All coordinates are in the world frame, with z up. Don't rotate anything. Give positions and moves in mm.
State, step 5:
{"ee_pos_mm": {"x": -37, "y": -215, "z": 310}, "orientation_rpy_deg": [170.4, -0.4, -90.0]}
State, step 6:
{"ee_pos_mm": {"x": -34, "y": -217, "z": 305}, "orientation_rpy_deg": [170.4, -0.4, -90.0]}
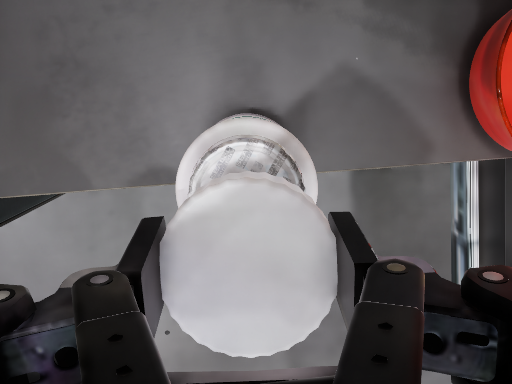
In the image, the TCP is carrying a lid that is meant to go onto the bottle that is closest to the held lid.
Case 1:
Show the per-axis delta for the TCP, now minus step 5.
{"x": 3, "y": -2, "z": -5}
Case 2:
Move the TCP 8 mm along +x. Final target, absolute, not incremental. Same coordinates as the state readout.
{"x": -26, "y": -217, "z": 305}
